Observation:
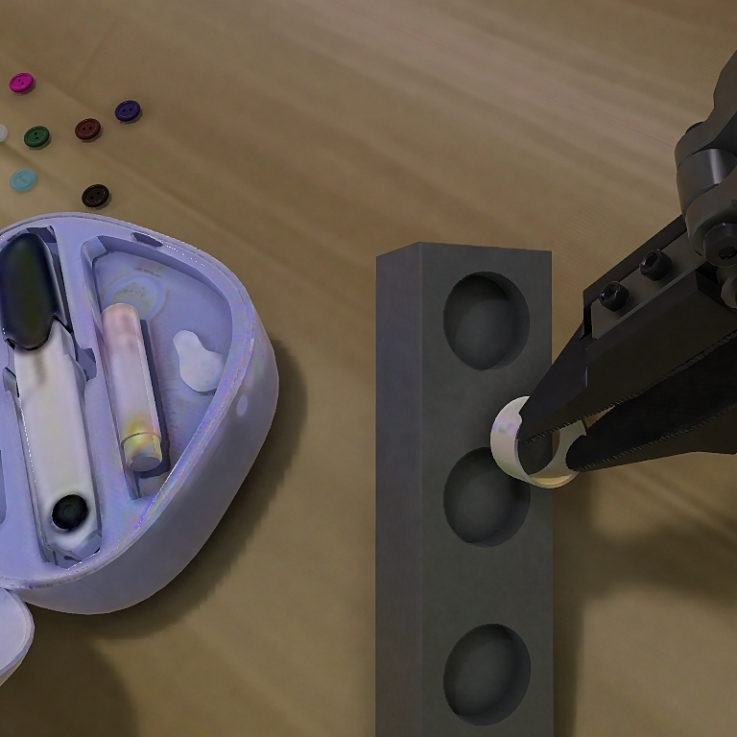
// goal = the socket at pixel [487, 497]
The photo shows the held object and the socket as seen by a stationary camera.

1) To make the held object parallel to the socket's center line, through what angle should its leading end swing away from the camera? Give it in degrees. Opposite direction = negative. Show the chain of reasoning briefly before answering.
If it were straight, the held object would be seen about 33° from end-on
It's seen about 32° from end-on
Its back end leans 33 - 32 = 1° nearer to the camera, so its leading end points further from the camera
Final answer: -1

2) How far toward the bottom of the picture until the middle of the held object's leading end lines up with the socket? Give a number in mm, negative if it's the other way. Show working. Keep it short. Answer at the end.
Leading end at (527, 437), socket at (487, 497)
Gap along the axis ≈ 5.0 mm
Pushed straight in, it lands at (515, 436)
Its miss has a component of 64.3 px toward the top of the picture
Scale that way ≈ 4.21 px/mm
Offset = 64.3 / 4.21 = 15.3 mm
Final answer: 15.3

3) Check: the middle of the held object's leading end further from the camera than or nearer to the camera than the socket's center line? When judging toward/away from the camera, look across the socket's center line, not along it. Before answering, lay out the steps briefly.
Leading end at (527, 437), socket at (487, 497)
Gap along the axis ≈ 5.0 mm
Pushed straight in, it lands at (515, 436)
Its miss has a component of 18.9 px further from the camera
Scale that way ≈ 3.62 px/mm
Offset = 18.9 / 3.62 = 5.2 mm
Final answer: Further

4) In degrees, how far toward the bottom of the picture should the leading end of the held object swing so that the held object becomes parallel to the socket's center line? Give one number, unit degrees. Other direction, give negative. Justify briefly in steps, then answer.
Leading end at (527, 437)
10 mm back along its center line: (550, 444)
If it were straight, that would be at (551, 440)
The difference has a component of 4.4 px toward the bottom of the picture
At about 4.46 px/mm, that's 4.4 / 4.46 = 1.0 mm
Its back end leans asin(1.0 / 10) = 6° that way, so its leading end points toward the top of the picture
Final answer: 6

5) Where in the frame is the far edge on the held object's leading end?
(562, 443)

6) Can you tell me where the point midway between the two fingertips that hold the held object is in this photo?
(539, 449)

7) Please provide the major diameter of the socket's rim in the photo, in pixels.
101

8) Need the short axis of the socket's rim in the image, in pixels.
86

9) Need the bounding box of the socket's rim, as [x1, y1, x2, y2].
[443, 447, 530, 547]

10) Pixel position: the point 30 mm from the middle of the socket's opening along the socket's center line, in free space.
(562, 514)

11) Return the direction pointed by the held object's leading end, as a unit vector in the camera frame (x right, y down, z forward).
[-0.35, -0.08, 0.93]
